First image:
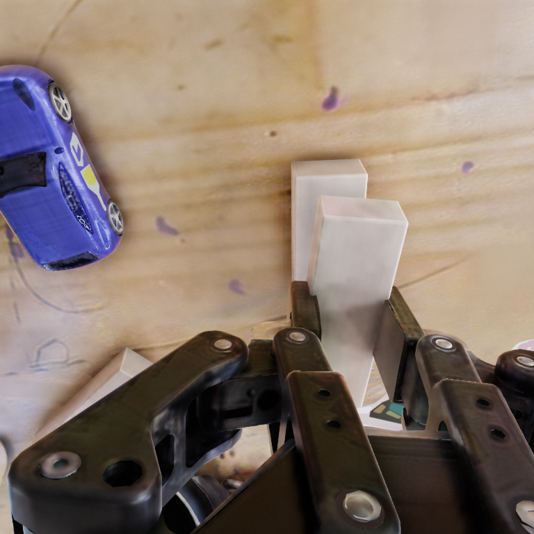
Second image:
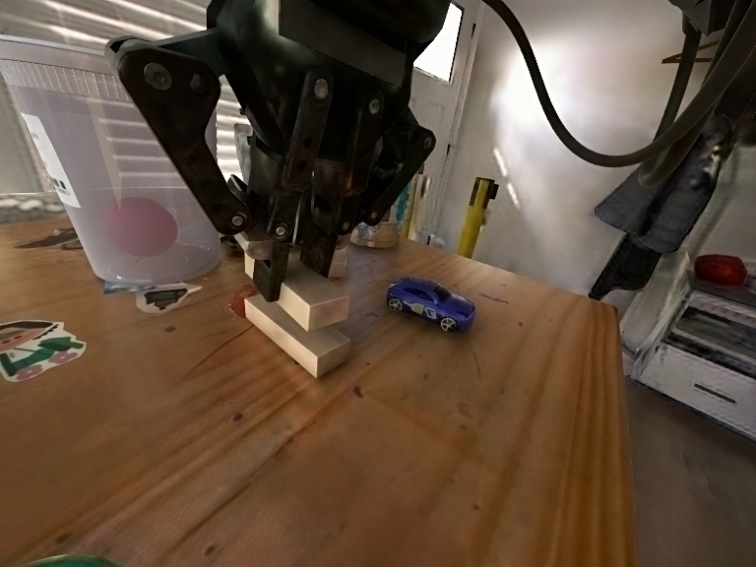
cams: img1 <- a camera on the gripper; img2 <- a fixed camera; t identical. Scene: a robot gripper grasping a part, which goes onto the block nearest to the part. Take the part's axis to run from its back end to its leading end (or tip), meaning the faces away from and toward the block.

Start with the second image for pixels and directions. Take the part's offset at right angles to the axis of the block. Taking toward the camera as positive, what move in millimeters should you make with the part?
-1.1 mm

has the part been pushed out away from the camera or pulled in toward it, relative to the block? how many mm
pulled in toward the camera, 1.1 mm

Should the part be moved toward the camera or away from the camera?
away from the camera

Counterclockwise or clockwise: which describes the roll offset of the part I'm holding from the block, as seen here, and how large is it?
Clockwise, 6°.

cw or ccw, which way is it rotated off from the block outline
cw

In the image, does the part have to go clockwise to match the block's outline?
No.

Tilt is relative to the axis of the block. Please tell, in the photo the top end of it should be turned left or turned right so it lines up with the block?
left

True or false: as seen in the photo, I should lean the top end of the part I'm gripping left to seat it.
True

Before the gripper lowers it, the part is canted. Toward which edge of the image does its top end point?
Right

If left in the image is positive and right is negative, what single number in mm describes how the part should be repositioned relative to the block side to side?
-1.3 mm
